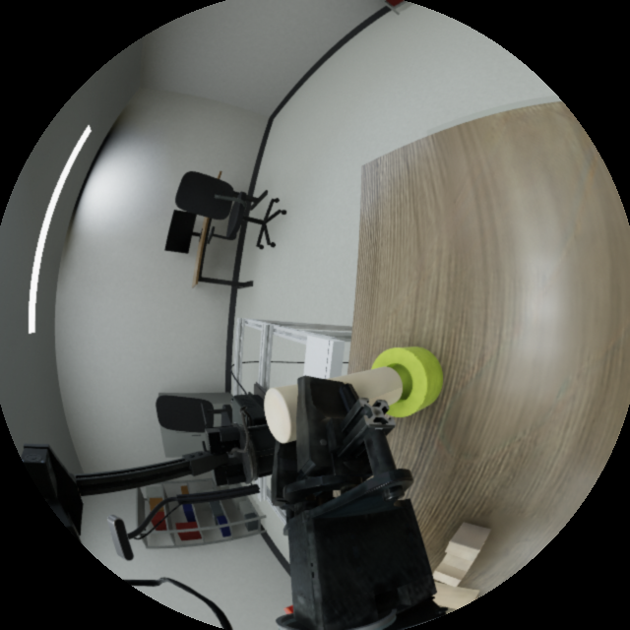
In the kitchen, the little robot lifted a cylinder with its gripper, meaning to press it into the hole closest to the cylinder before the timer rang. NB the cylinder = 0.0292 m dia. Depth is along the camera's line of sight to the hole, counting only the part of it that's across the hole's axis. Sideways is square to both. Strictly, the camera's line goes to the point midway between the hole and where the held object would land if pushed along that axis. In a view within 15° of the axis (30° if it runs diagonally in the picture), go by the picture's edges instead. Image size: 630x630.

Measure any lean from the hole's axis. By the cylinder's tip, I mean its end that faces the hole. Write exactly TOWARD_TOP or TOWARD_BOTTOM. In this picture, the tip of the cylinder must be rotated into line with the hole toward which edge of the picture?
TOWARD_BOTTOM
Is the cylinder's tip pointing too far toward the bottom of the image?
No
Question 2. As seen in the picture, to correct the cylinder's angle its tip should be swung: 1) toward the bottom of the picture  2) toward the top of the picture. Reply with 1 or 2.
1
